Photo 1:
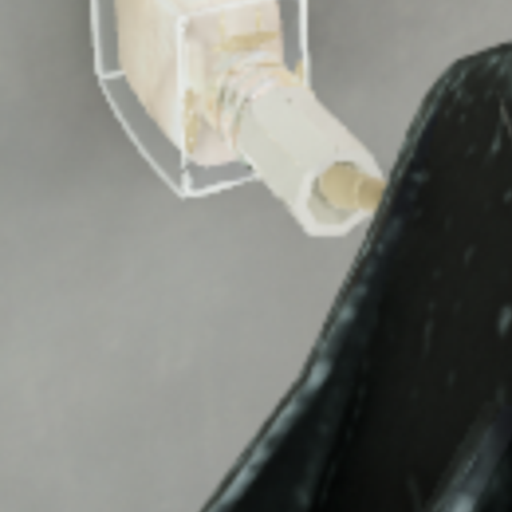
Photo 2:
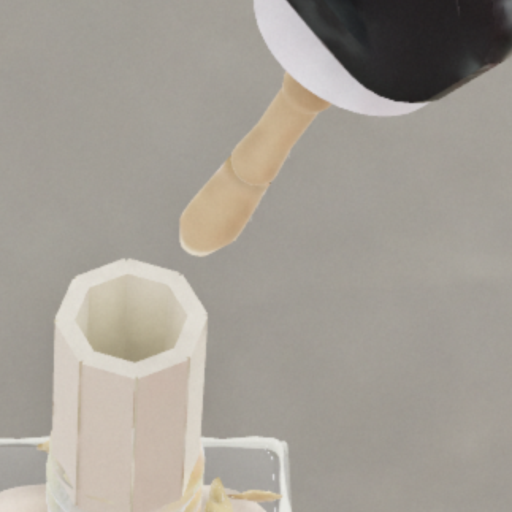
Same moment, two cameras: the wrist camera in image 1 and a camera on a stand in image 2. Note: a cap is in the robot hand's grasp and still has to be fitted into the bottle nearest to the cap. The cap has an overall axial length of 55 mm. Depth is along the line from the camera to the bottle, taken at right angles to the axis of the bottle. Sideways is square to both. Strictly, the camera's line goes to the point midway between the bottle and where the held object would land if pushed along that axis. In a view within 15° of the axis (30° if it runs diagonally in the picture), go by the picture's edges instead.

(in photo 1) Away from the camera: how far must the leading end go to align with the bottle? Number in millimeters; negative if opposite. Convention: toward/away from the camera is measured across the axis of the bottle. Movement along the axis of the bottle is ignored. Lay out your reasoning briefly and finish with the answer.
Photo 1: leading end at (326, 182), bottle at (339, 193)
Photo 2: leading end at (195, 245), bottle at (130, 318)
Let g be the gap along the axis, d the offset away from photo 1's camera, and s the offset to the right in photo 1
s ≈ -0.3 mm
In photo 1 it looks -1.8 mm out along the axis: 0.65 g + 0.76 d = -1.8
In photo 2 it looks 5.5 mm out along the axis: 0.62 g - 0.48 d - 0.62 s = 5.5
Solving: g = 4.1 mm, d = -5.8 mm
So: 5.8

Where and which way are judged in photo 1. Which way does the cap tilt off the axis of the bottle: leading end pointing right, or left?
left

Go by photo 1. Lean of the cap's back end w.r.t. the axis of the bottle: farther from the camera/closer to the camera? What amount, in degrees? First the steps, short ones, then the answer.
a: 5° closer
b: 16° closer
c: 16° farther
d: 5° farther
Leading end at (326, 182)
10 mm back along its center line: (369, 193)
If it were straight, that would be at (369, 229)
The difference has a component of 20.5 px closer to the camera
At about 7.33 px/mm, that's 20.5 / 7.33 = 2.8 mm
Its back end leans asin(2.8 / 10) = 16° that way, so its leading end points farther from the camera
So: b

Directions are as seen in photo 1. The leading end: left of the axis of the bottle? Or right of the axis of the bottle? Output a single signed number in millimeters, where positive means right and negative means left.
-0.3

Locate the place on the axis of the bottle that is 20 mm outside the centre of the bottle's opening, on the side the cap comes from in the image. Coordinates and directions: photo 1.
(428, 288)

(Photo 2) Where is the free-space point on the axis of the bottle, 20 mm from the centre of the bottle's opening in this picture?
(138, 142)

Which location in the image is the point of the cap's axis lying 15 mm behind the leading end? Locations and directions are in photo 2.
(279, 128)

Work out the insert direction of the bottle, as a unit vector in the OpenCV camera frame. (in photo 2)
[0.00, 0.63, 0.77]

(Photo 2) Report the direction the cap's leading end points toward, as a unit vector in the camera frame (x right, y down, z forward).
[-0.37, 0.56, 0.74]

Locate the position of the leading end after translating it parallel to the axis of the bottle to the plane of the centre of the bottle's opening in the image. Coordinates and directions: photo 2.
(193, 280)

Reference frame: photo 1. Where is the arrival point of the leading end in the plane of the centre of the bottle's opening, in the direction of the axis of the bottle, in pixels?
(310, 165)

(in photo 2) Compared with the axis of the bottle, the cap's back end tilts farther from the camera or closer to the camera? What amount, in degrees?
1° closer

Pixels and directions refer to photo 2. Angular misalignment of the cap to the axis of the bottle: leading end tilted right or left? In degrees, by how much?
22° left

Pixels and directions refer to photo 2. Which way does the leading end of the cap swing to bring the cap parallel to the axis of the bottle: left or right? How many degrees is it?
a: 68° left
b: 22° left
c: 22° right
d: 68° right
c
